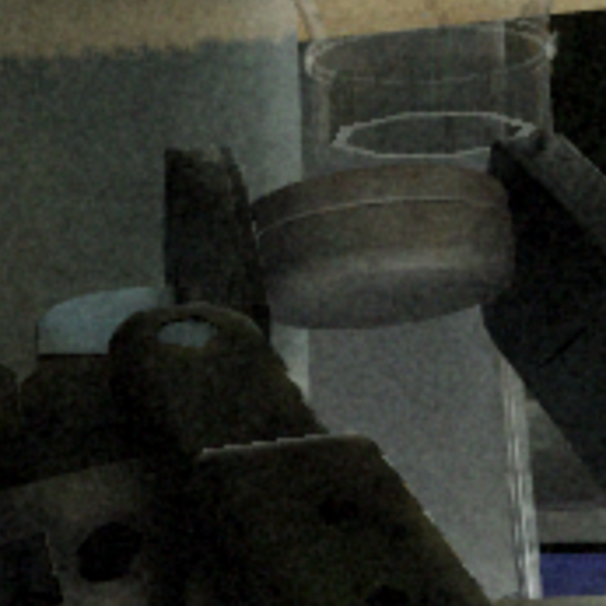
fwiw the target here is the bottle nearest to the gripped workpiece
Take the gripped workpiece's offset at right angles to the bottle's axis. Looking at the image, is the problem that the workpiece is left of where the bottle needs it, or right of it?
It's left of it.
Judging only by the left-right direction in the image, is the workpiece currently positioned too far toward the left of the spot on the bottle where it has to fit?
Yes
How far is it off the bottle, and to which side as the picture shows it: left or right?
6.5 mm to the left
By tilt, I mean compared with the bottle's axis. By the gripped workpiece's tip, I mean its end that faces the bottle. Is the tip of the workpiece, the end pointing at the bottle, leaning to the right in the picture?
No
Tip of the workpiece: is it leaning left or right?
Left.
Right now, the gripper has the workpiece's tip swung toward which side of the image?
Left
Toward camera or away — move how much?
5.6 mm away from the camera.
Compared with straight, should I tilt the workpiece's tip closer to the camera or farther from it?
Closer to the camera.
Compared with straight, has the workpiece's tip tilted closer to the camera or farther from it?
Farther from the camera.
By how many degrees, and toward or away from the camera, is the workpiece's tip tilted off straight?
6 degrees, away from the camera.
